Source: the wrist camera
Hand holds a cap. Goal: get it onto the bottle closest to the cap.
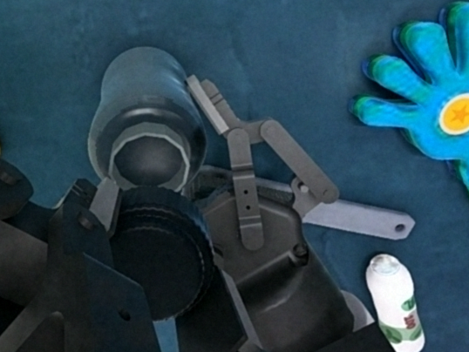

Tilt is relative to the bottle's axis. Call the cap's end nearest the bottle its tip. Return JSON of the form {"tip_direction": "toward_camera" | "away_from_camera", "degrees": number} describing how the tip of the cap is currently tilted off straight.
{"tip_direction": "away_from_camera", "degrees": 10}
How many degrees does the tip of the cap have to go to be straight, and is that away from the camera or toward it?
10°, toward the camera
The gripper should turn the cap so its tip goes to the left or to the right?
So the tip goes to the left.
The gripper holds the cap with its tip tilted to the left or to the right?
The tip is tilted to the right.
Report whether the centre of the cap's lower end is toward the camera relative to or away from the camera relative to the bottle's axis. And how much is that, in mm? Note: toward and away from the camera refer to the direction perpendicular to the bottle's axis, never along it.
Away, 5.4 mm
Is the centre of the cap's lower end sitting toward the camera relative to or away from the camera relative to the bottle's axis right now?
Away
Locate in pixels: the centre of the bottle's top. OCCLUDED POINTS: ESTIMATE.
(148, 169)
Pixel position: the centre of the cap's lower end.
(150, 240)
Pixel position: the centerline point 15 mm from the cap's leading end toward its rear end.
(147, 265)
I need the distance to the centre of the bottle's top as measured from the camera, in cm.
17.0 cm
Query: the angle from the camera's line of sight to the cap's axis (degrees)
30°
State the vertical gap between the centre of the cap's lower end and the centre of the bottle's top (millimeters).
40.9 mm
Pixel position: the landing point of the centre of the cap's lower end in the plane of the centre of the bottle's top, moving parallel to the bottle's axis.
(148, 179)
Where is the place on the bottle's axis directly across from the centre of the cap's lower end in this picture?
(150, 227)
